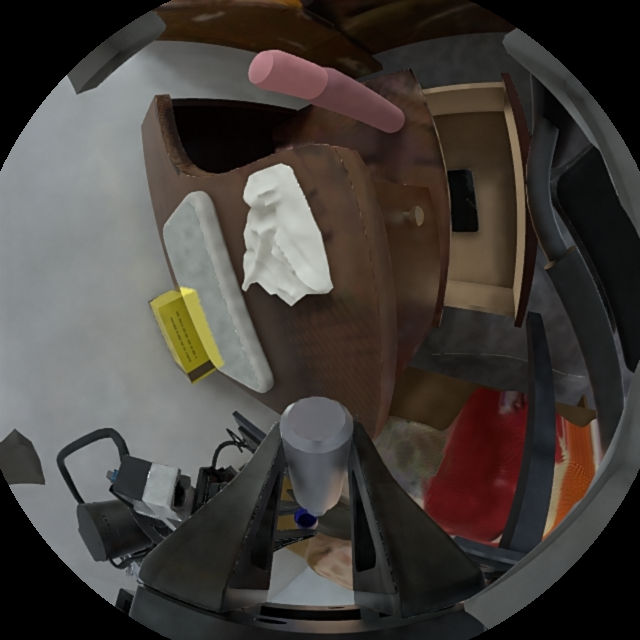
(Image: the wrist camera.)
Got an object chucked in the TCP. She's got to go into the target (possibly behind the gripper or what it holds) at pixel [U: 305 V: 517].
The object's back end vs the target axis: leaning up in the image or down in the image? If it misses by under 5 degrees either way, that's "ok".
ok
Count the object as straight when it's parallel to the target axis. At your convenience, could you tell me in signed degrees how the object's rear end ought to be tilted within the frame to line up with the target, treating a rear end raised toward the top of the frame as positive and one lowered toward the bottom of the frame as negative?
-3°
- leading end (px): (316, 507)
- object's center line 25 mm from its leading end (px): (316, 495)
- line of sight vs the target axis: 12 degrees
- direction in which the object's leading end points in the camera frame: [0.00, 0.88, 0.47]
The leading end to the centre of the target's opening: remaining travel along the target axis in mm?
Unclear from nearly end-on: probably 16 to 38 mm. A look from the side would help.
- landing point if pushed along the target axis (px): (316, 515)
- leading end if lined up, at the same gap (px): (304, 509)
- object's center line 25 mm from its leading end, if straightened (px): (317, 497)
